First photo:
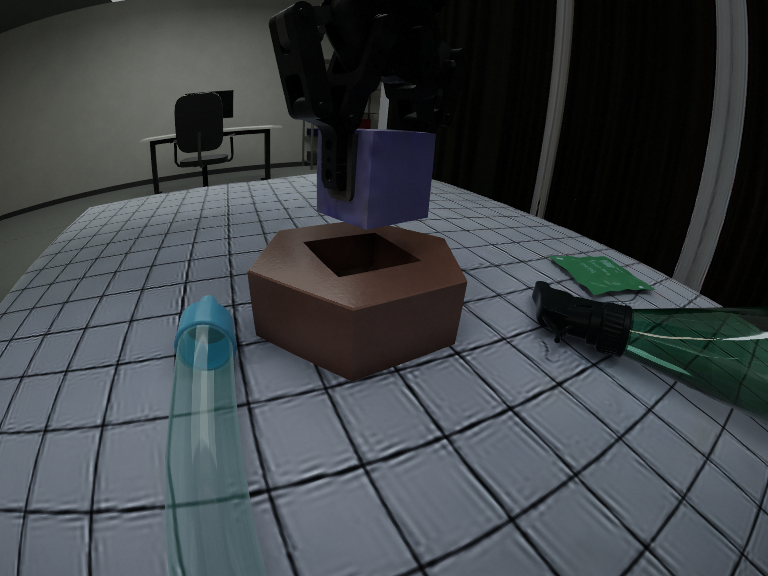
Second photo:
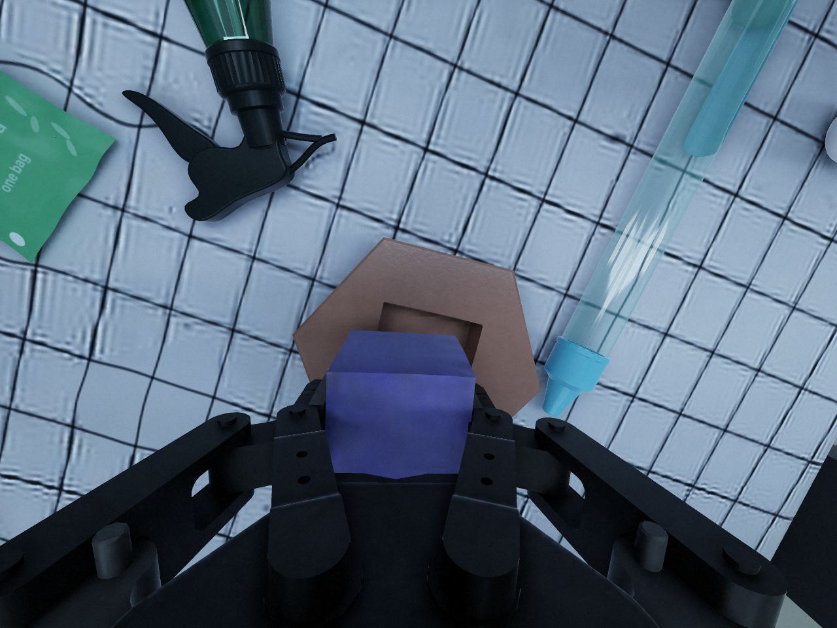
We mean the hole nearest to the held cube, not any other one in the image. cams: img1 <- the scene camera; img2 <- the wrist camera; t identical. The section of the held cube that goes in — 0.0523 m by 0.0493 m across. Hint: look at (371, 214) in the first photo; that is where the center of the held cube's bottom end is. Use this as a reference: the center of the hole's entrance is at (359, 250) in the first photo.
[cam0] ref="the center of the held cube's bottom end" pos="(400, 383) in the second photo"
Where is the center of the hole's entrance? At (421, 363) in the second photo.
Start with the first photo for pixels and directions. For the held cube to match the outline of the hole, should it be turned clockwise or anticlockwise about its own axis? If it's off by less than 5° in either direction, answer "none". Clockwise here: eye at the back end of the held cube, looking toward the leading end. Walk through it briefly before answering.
Across its leading end, its midline runs from (338, 220) to (399, 209)
Matched to the hole, that would run from (335, 218) to (403, 210)
So it's rolled about 10° anticlockwise
So: clockwise
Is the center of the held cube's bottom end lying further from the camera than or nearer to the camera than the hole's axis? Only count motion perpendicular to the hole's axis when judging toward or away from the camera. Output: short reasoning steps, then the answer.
The first photo: leading end at (371, 214), hole at (359, 250)
The second photo: leading end at (400, 383), hole at (421, 363)
Let g be the gap along the axis, d the offset away from the first photo's camera, and s the offset to the right in the first photo
s ≈ 6.4 mm
In the first photo it looks 23.3 mm out along the axis: 0.93 g + 0.37 d - 0.01 s = 23.3
In the second photo it looks -11.5 mm across the axis (right is positive): -0.81 d - 0.58 s = -11.5
Solving: g = 21.3 mm, d = 9.6 mm
So: further
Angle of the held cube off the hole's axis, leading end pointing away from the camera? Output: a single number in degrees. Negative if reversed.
-2
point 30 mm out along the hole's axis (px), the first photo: (361, 203)
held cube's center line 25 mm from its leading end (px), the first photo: (372, 174)
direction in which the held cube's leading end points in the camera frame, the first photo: [-0.04, 0.90, 0.44]
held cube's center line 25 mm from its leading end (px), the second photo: (401, 409)
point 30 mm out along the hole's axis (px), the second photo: (425, 385)
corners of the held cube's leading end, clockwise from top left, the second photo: (351, 329), (456, 335), (446, 433), (348, 429)
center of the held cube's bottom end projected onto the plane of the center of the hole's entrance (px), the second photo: (400, 368)
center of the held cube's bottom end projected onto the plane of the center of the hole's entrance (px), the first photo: (369, 245)
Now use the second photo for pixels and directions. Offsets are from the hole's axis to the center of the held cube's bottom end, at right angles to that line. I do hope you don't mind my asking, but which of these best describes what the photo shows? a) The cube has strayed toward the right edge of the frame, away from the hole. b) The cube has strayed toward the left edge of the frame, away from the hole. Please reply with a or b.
b
